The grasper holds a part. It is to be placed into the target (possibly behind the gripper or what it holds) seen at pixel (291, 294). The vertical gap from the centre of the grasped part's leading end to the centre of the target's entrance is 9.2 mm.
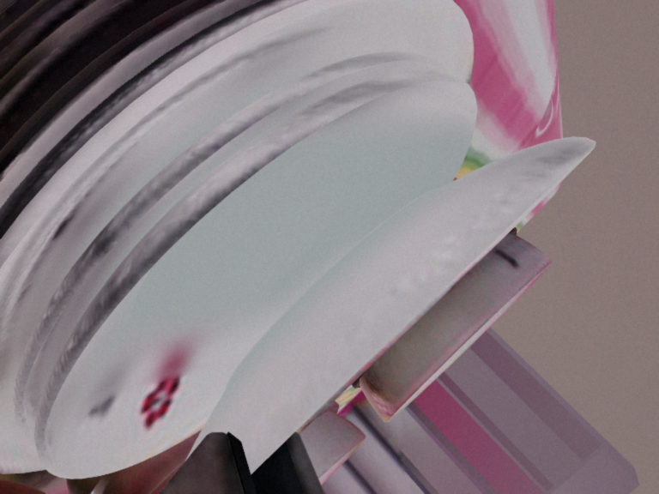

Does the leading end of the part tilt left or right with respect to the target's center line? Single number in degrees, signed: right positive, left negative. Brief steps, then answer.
Leading end at [337, 293]
20 mm back along its center line: [384, 343]
If it were straight, that would be at [384, 343]
The difference has a component of 0.3 px right
At about 3.48 px/mm, that's 0.3 / 3.48 = 0.1 mm
Its tail end leans asin(0.1 / 20) = 0° that way
Answer: 0
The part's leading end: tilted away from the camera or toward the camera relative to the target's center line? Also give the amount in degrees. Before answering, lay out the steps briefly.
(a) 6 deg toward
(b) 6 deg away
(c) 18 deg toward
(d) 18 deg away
If it were straight, the part would be seen about 77° from end-on
It's seen about 83° from end-on
Its tail end leans 83 - 77 = 6° away from the camera, so its leading end points toward the camera
Answer: a
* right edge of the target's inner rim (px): [472, 127]
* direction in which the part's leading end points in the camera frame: [-0.68, -0.71, 0.19]
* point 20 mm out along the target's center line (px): [336, 344]
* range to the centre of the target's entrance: 17.9 cm
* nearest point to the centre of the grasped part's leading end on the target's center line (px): [311, 316]
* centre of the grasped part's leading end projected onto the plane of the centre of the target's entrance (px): [317, 271]
